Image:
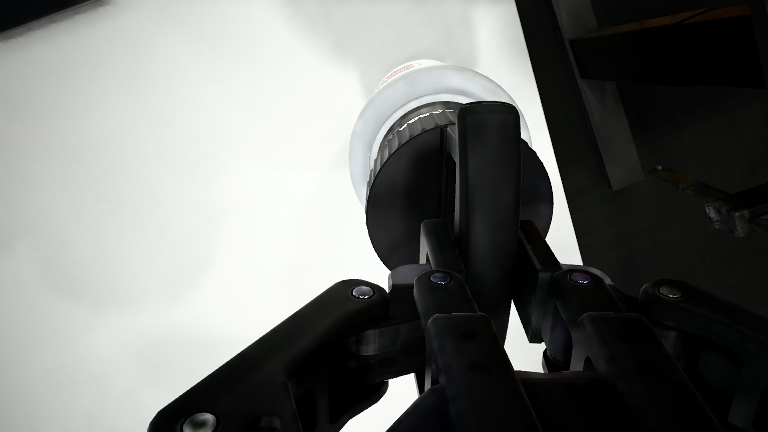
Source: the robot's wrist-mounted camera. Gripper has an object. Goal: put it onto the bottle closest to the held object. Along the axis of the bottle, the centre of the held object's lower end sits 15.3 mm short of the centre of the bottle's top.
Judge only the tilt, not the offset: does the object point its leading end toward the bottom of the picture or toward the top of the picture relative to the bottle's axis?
up

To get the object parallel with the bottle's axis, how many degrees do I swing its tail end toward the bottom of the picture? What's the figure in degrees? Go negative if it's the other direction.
-7

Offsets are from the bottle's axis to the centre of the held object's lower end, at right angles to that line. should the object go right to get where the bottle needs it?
no

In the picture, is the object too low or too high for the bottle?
It's too low in the picture.

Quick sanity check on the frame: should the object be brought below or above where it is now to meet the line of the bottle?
Above

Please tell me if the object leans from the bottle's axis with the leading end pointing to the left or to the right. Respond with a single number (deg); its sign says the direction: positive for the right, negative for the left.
-4
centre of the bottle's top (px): (445, 176)
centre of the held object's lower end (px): (451, 193)
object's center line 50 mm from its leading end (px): (474, 250)
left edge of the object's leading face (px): (366, 194)
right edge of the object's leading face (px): (535, 191)
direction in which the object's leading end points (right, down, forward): [-0.03, -0.40, 0.92]
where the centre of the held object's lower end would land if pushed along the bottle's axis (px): (448, 184)
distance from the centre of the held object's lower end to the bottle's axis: 3.6 mm
